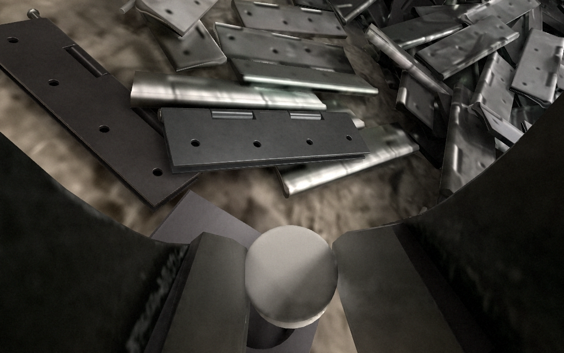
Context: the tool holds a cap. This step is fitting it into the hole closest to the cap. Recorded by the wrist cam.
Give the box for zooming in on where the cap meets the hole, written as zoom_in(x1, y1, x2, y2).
zoom_in(130, 143, 340, 353)
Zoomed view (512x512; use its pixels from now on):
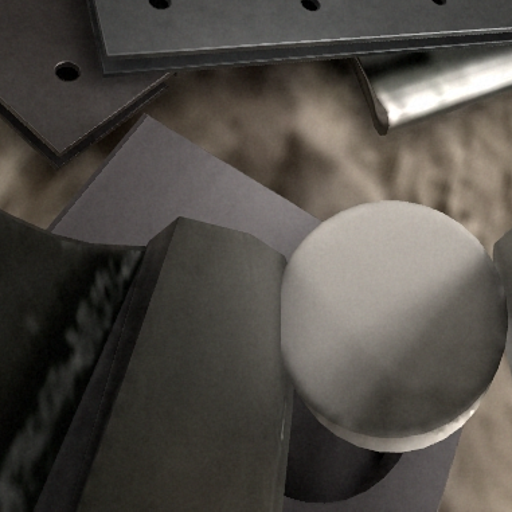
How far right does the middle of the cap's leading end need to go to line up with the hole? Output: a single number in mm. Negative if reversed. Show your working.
Leading end at [391, 337], hole at [321, 378]
Gap along the axis ≈ 12.4 mm
Pushed straight in, it lands at [360, 358]
Its miss has a component of 38.9 px right
Scale that way ≈ 6.12 px/mm
Offset = 38.9 / 6.12 = 6.4 mm
Final answer: -6.4
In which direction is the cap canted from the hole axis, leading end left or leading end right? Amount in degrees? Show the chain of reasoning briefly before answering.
Leading end at [391, 337]
10 mm back along its center line: [390, 318]
If it were straight, that would be at [421, 316]
The difference has a component of 28.7 px left
At about 6.9 px/mm, that's 28.7 / 6.9 = 4.2 mm
Its rear end leans asin(4.2 / 10) = 25° that way, so its leading end points right
Final answer: Right, 25 degrees
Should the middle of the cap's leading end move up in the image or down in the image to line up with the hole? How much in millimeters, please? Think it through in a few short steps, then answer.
Leading end at [391, 337], hole at [321, 378]
Gap along the axis ≈ 12.4 mm
Pushed straight in, it lands at [360, 358]
Its miss has a component of 23.7 px up in the image
Scale that way ≈ 6.76 px/mm
Offset = 23.7 / 6.76 = 3.5 mm
Final answer: Down, 3.5 mm
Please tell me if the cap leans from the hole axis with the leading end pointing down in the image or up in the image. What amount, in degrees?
Up, 2 degrees
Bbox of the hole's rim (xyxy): [213, 273, 418, 502]
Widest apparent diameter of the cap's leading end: 215 px
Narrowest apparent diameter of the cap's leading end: 207 px
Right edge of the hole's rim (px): [419, 388]
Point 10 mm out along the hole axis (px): [344, 362]
